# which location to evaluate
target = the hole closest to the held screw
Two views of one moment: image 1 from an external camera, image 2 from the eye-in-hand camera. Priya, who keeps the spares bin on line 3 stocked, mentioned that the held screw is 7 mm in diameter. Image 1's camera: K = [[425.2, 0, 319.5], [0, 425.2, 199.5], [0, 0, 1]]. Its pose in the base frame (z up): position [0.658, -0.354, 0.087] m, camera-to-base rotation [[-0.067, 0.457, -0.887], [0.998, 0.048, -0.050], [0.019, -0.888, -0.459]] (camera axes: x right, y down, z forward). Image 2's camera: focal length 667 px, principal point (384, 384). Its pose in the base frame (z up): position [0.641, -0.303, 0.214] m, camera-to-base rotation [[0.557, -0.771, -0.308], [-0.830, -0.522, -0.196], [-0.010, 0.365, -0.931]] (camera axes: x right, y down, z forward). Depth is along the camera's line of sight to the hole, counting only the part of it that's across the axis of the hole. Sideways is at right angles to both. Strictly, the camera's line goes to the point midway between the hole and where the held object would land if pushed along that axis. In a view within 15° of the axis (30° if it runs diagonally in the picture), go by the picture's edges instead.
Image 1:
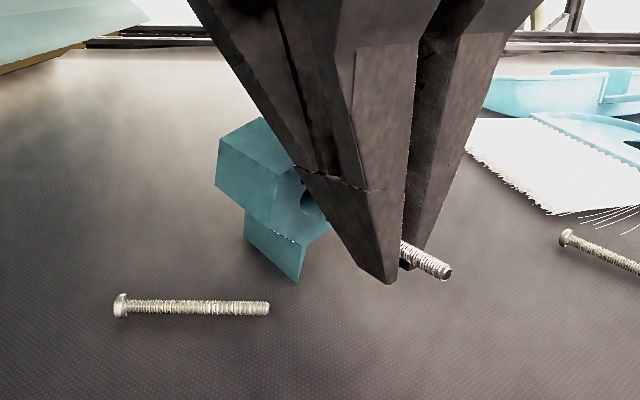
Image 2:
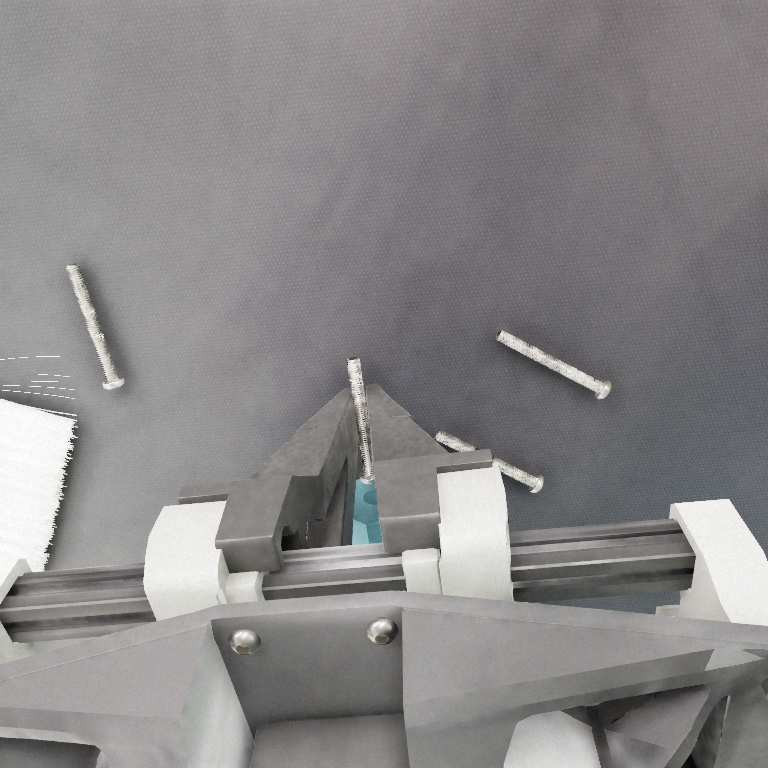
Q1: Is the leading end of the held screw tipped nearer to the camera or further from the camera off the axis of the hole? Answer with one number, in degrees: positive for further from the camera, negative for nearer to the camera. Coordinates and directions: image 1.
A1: 3
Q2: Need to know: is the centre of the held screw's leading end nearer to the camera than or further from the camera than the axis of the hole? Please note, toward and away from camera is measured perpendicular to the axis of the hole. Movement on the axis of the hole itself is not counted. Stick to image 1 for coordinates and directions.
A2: further
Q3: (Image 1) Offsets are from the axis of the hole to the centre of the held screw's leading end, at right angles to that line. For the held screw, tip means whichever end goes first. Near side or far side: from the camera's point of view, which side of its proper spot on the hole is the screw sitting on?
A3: Far side
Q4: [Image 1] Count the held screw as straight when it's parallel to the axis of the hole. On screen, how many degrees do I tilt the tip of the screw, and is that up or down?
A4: 2°, up
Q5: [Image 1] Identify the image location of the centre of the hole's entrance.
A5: (313, 199)
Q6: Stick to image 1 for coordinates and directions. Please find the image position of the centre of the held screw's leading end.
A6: (328, 208)
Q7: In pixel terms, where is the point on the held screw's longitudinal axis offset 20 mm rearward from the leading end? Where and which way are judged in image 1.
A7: (376, 234)
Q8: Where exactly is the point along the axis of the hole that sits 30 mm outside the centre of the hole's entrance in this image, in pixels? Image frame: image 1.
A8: (386, 244)
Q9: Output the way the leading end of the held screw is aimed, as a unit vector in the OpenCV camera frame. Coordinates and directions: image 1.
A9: [-0.60, -0.33, 0.73]
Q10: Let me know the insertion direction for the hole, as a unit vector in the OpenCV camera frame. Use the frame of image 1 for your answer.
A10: [-0.61, -0.38, 0.70]
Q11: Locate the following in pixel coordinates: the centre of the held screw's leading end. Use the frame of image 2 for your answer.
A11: (371, 480)
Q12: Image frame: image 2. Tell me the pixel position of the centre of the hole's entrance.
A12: (378, 496)
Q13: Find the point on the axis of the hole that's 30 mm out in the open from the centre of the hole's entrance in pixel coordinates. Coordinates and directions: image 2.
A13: (365, 410)
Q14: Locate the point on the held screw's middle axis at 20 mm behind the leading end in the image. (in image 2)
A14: (363, 426)
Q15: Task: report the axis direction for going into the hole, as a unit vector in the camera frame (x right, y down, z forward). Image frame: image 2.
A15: [0.13, 0.92, 0.36]
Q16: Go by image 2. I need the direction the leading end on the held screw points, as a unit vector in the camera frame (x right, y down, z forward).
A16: [0.12, 0.90, 0.41]
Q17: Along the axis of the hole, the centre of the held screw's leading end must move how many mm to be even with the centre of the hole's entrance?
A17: 5 mm
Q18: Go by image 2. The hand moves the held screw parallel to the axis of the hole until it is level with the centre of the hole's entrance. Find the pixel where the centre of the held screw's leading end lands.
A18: (373, 494)
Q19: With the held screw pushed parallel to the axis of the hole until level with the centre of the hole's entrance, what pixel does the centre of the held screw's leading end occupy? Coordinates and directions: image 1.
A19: (318, 201)
